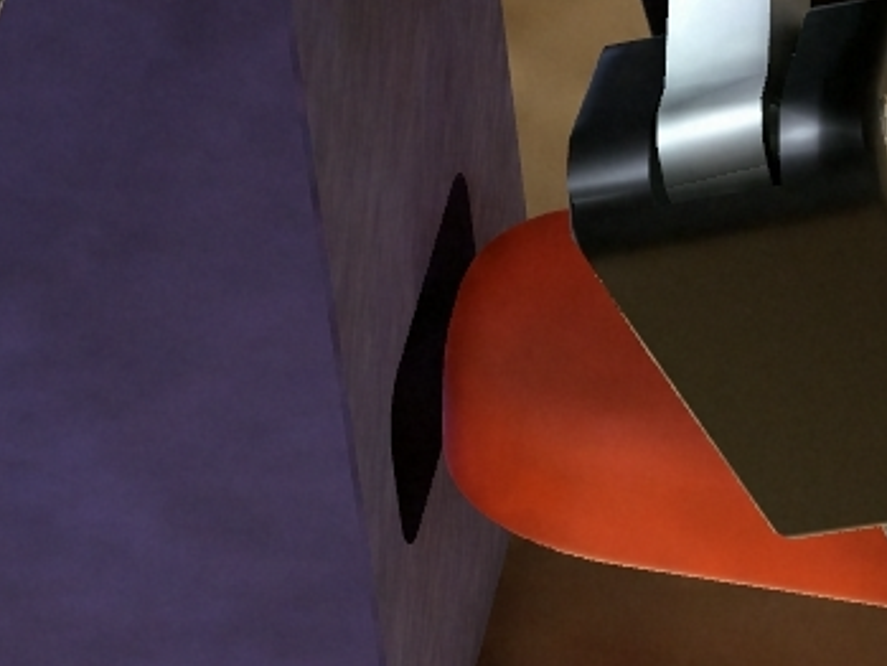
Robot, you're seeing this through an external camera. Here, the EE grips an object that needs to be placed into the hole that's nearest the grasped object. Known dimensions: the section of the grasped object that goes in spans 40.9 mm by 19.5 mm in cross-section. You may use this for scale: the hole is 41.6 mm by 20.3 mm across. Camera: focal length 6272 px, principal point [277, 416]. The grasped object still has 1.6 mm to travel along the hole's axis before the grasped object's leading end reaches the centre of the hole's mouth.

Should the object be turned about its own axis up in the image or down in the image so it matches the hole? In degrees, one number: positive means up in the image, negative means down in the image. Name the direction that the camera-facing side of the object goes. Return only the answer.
2
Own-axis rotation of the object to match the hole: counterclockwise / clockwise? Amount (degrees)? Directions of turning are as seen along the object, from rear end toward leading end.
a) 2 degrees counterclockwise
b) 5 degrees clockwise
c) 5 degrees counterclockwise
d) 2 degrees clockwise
d
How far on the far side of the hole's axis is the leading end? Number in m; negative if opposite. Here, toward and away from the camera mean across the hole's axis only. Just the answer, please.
-0.0003
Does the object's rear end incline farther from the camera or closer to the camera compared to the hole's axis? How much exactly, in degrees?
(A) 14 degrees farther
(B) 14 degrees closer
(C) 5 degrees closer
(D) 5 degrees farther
D
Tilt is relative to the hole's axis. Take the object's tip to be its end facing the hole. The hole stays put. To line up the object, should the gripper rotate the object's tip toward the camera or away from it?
Rotate the tip 5° away from the camera.
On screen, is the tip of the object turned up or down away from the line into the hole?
up
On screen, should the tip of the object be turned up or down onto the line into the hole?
down
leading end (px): [450, 357]
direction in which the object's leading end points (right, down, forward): [-0.98, -0.13, 0.14]
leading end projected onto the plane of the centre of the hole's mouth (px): [434, 356]
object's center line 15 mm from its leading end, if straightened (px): [598, 363]
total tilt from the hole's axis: 7 degrees
